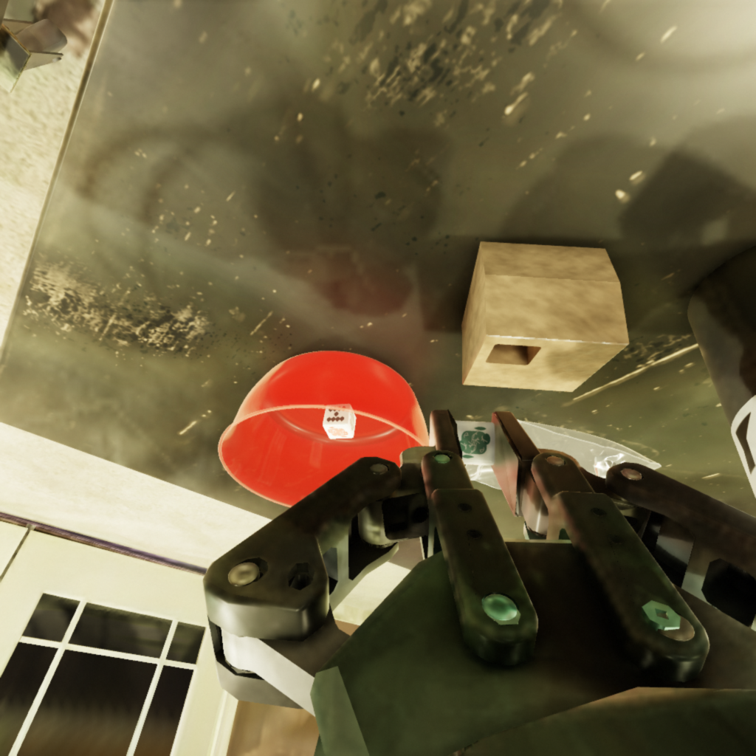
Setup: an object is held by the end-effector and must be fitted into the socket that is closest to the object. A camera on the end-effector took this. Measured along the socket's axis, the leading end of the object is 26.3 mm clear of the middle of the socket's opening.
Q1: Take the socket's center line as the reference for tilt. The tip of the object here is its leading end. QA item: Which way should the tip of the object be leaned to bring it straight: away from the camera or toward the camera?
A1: The tip should be leaned 11° away from the camera.

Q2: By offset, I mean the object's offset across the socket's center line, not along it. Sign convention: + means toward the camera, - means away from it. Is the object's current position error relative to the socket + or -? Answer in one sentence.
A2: The error is -.

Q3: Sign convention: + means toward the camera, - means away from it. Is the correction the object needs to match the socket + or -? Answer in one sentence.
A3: The correction is +.

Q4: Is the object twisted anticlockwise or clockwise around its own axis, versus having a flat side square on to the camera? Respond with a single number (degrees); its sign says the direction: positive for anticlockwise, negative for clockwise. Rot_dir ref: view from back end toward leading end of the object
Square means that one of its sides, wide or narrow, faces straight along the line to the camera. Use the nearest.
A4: -11

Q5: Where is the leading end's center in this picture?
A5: x=470, y=422

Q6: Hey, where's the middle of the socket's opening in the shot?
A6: x=512, y=355

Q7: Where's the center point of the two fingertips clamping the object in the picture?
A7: x=469, y=434

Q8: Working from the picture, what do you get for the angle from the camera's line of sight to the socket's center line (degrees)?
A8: 65

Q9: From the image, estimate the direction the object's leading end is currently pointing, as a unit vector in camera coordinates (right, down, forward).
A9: [0.05, -0.98, 0.19]

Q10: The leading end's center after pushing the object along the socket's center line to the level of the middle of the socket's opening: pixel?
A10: x=469, y=361

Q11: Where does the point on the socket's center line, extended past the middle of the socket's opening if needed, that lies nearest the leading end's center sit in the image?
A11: x=514, y=419

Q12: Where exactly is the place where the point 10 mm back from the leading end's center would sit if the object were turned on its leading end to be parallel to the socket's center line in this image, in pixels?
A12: x=470, y=448
